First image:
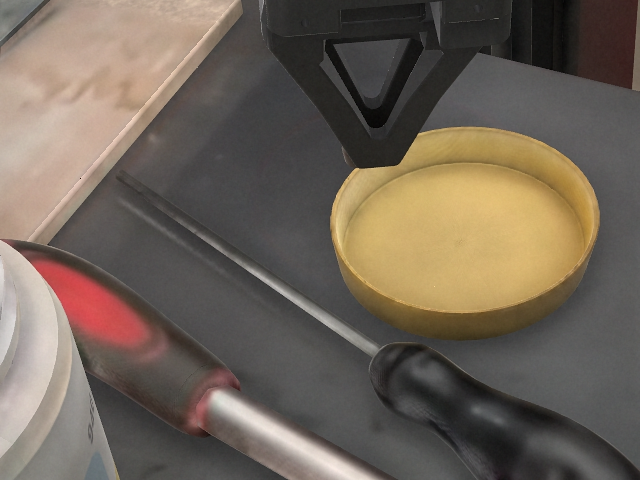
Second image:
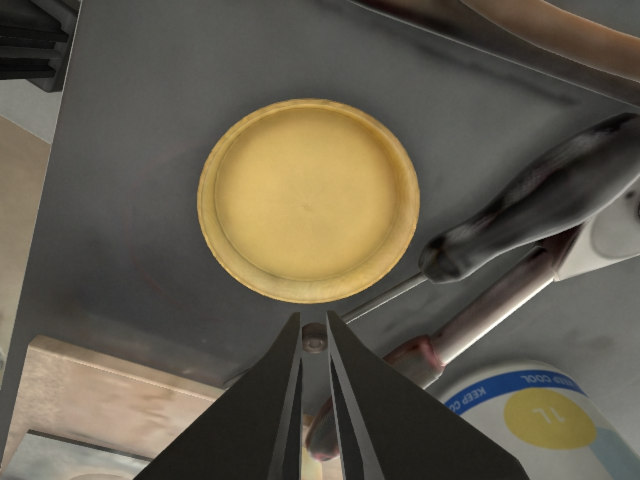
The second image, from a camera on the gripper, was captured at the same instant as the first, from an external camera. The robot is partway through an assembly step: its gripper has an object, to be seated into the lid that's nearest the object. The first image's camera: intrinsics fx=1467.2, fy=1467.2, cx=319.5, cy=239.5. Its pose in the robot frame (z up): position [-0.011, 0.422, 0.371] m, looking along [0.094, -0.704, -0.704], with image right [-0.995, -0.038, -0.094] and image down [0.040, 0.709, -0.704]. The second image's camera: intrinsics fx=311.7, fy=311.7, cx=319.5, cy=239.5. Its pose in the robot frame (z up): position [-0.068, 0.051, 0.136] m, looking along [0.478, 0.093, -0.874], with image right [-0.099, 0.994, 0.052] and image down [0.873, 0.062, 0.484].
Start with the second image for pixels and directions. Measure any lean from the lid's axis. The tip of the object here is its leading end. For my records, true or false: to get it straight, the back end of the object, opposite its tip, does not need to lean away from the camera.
True
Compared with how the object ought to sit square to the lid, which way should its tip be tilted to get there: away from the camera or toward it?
Away from the camera
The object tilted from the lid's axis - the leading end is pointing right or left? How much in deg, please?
0°
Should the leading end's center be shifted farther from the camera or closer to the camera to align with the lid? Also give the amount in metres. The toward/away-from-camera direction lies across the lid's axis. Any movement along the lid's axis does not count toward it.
Closer, 0.0325 m
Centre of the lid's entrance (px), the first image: (463, 214)
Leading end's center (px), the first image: (362, 157)
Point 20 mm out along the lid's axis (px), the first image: (461, 171)
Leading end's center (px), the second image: (314, 331)
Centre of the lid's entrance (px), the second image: (310, 219)
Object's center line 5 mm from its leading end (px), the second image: (315, 342)
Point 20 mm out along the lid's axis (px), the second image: (312, 242)
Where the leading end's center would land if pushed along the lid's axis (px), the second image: (312, 281)
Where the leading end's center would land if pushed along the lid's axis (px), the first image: (369, 224)
